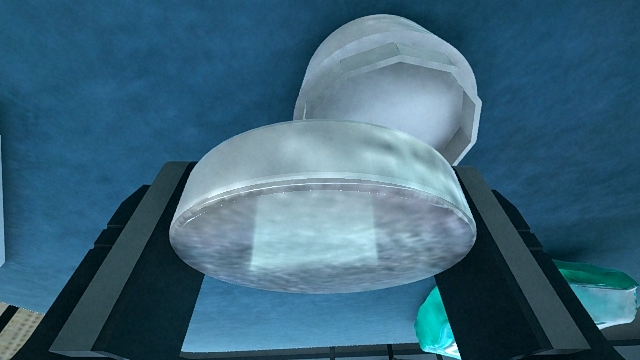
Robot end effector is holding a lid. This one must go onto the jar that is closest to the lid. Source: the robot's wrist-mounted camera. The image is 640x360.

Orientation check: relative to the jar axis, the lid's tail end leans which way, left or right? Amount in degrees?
left, 1°

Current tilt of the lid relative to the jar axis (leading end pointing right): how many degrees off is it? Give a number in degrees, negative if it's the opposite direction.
+1
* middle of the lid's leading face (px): [322, 212]
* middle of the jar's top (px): [386, 146]
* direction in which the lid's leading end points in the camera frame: [0.00, -0.81, 0.59]
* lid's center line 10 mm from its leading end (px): [322, 255]
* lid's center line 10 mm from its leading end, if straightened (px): [322, 253]
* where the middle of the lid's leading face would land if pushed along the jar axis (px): [321, 148]

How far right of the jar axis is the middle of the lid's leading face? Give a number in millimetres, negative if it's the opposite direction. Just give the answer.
-18

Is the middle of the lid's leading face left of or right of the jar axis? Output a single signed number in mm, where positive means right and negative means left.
-18

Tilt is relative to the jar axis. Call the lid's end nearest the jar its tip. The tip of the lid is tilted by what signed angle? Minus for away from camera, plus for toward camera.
+7°

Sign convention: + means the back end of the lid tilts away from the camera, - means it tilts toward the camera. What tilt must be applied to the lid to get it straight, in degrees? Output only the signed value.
-7
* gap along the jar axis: 22 mm
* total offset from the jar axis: 19 mm
